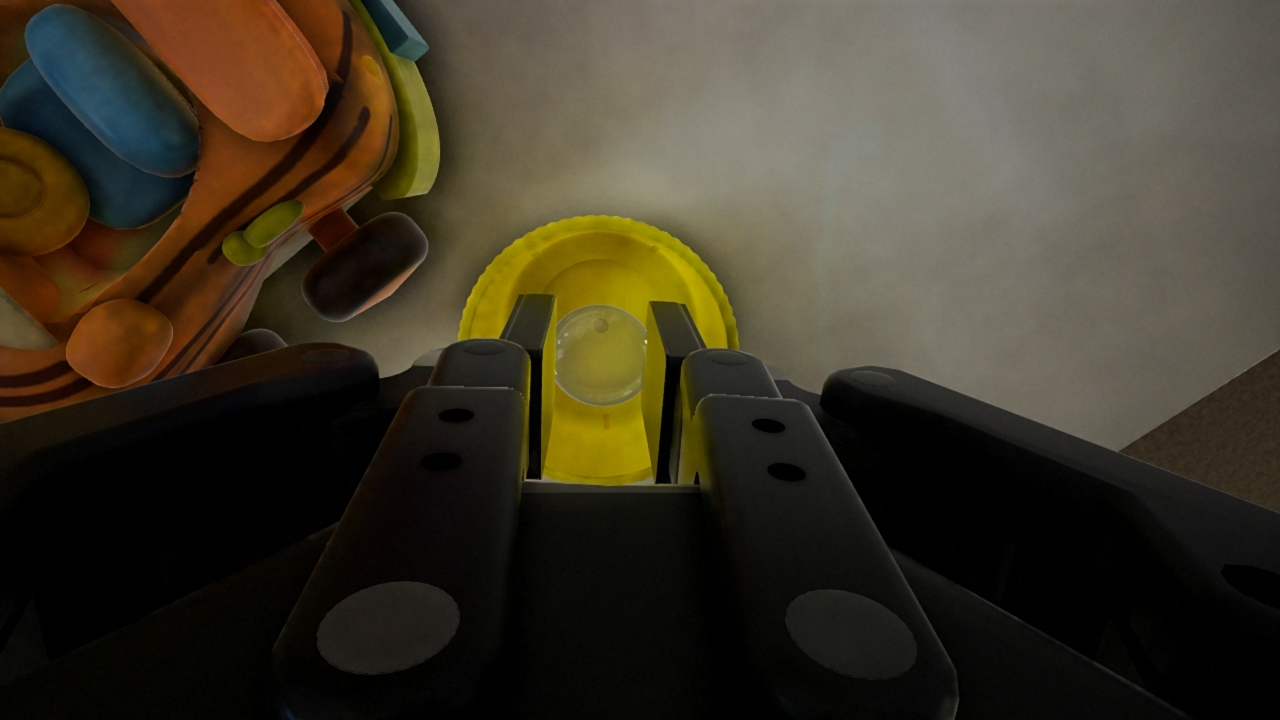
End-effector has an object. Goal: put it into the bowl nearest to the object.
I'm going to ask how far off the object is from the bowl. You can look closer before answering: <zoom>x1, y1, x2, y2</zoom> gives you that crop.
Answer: <zoom>400, 160, 910, 670</zoom>
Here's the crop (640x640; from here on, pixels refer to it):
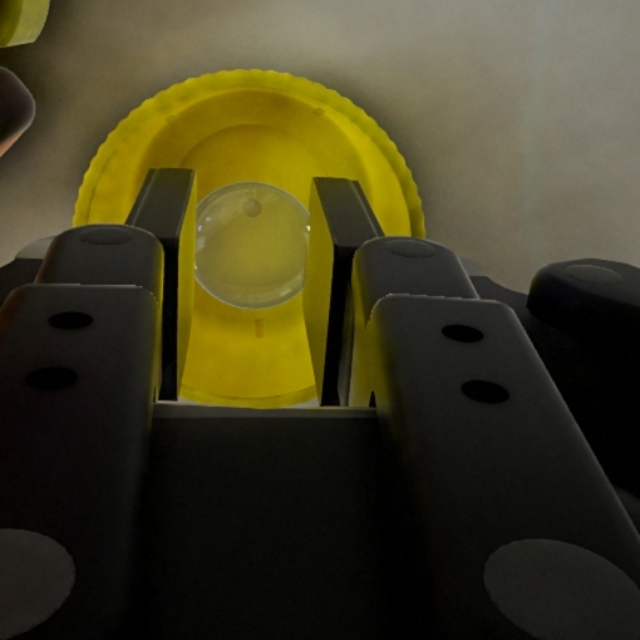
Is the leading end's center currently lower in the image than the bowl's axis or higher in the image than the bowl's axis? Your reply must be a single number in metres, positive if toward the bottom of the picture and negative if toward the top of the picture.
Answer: -0.0029
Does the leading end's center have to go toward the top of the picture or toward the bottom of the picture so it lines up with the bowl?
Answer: Down
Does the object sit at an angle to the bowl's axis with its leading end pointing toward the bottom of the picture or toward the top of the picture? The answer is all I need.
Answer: Up
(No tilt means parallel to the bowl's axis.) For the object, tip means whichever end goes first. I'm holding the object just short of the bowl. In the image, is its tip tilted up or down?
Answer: Up
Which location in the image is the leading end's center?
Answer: [252, 240]
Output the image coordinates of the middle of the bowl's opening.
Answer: [250, 250]
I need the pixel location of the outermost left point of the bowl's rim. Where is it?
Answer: [85, 252]
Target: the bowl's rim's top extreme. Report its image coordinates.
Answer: [247, 84]
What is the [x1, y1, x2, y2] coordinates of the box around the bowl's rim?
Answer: [85, 85, 411, 400]
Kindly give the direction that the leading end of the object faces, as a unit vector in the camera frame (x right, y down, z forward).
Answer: [-0.05, -0.42, 0.91]
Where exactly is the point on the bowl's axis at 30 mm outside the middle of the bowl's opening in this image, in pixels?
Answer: [247, 310]
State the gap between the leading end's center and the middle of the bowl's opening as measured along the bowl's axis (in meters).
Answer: 0.0044 m
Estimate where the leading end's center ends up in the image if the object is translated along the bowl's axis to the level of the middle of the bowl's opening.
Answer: [252, 233]
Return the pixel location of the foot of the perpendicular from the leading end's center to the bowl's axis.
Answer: [250, 257]
